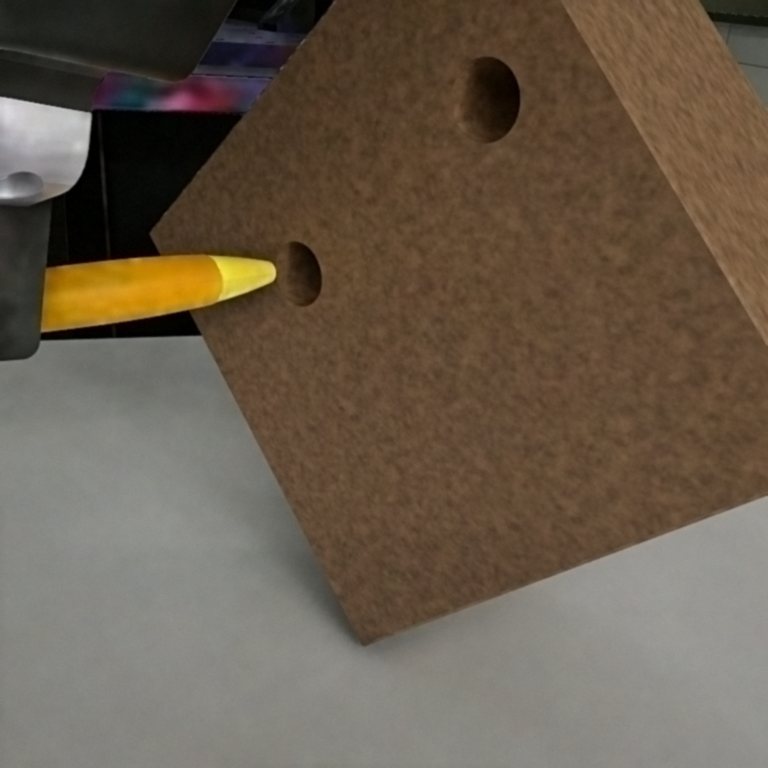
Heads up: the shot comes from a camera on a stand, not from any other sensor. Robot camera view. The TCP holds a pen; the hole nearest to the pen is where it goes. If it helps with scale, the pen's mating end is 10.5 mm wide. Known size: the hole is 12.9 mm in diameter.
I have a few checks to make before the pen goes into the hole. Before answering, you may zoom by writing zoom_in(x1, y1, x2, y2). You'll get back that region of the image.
zoom_in(80, 150, 380, 450)
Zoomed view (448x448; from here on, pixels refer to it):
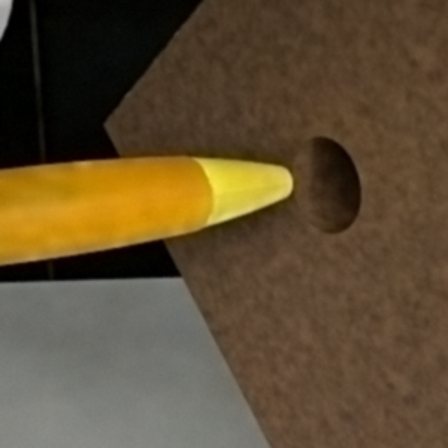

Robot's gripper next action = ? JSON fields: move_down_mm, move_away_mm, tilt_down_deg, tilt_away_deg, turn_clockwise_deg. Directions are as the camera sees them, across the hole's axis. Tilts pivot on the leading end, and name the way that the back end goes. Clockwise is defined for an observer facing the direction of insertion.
{"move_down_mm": 1.7, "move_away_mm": -4.9, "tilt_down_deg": 4, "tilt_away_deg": 0, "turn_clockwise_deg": 0}

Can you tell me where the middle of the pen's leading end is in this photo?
(283, 182)

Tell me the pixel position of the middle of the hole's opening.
(325, 185)

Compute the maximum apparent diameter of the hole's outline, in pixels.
99 px

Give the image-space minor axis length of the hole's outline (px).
67 px

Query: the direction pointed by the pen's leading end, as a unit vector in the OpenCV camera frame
[0.66, -0.18, 0.73]

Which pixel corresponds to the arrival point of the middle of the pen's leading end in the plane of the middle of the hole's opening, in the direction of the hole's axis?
(298, 178)
